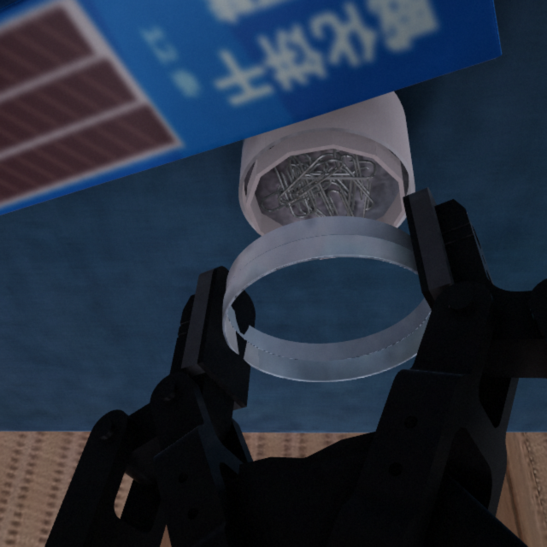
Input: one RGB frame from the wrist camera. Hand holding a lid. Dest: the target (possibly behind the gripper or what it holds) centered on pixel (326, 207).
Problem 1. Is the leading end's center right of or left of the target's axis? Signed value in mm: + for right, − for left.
0
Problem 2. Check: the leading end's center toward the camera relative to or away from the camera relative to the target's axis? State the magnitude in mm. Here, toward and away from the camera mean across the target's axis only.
Toward, 3 mm
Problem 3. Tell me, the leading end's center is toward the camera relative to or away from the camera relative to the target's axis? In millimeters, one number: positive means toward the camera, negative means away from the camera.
3
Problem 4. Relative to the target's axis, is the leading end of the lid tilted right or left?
Left
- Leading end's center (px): [328, 287]
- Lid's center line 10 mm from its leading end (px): [331, 316]
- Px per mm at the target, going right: 3.2
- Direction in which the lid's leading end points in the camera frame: [-0.03, -0.77, 0.63]
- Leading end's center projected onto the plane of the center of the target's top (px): [326, 201]
